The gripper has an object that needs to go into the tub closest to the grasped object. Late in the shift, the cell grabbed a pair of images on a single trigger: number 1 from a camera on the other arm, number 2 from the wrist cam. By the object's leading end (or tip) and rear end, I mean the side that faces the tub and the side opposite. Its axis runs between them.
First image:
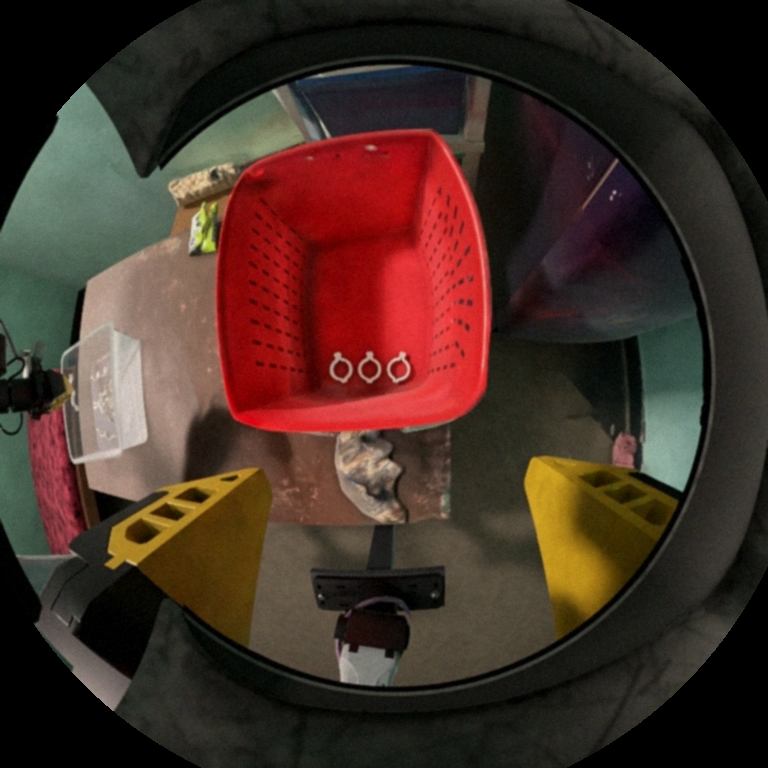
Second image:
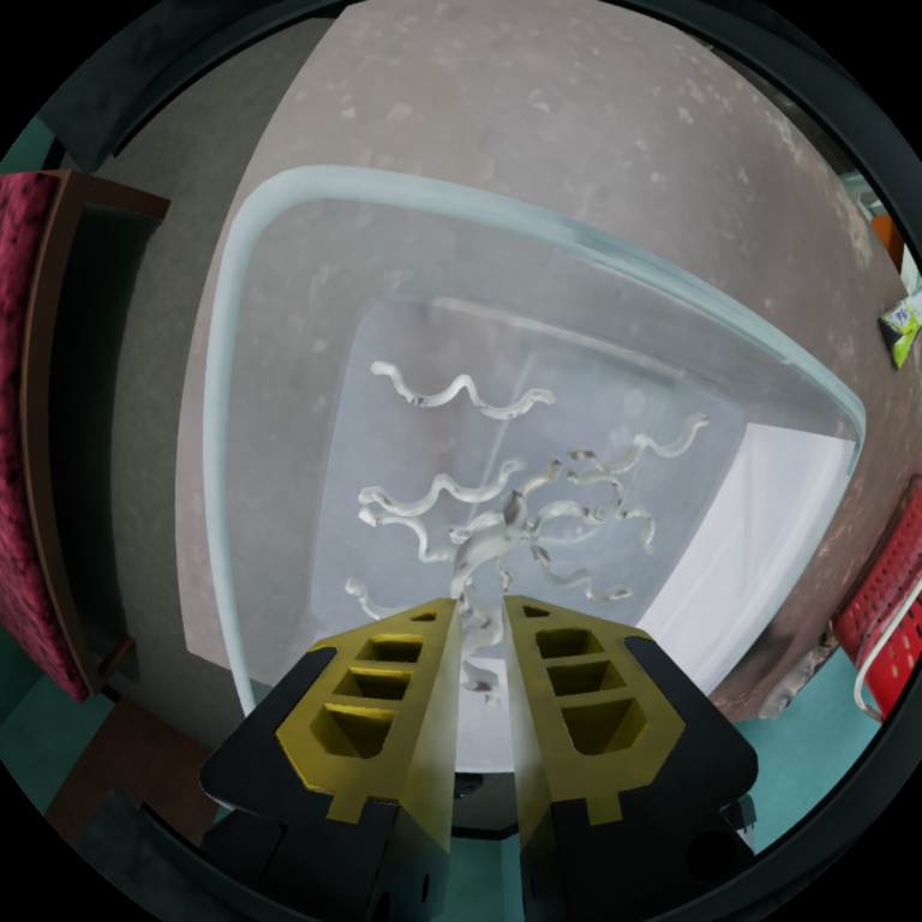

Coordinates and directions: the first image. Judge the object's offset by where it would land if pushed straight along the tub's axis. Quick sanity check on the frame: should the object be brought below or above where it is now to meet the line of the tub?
Below

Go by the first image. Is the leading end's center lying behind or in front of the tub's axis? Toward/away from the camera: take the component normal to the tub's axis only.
Behind

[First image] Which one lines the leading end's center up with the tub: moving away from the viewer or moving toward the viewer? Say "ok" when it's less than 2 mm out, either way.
Toward

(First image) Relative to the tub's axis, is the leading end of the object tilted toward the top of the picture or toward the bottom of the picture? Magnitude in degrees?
2 degrees up

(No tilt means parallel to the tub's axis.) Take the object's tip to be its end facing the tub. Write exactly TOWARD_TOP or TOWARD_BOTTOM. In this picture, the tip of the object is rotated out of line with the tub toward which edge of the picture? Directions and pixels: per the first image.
TOWARD_TOP

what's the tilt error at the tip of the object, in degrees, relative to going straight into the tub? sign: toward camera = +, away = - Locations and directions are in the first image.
+3°

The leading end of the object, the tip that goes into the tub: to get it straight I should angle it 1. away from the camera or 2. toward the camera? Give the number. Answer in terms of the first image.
1
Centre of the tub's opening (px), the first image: x=84, y=397
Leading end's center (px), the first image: x=74, y=393
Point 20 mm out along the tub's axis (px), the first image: x=76, y=397
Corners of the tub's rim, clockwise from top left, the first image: x=62, y=357, x=110, y=322, x=122, y=451, x=72, y=460
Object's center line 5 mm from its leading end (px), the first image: x=72, y=393
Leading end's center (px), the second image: x=480, y=614
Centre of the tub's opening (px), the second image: x=567, y=641
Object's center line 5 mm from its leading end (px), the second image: x=480, y=627
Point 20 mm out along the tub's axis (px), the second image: x=583, y=687
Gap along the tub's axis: 7.1 mm
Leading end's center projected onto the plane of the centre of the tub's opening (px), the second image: x=478, y=597
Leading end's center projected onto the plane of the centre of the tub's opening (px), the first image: x=76, y=393

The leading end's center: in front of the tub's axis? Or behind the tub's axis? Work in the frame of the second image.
In front

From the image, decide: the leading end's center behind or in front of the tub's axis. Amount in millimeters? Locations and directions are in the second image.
31.7 mm in front
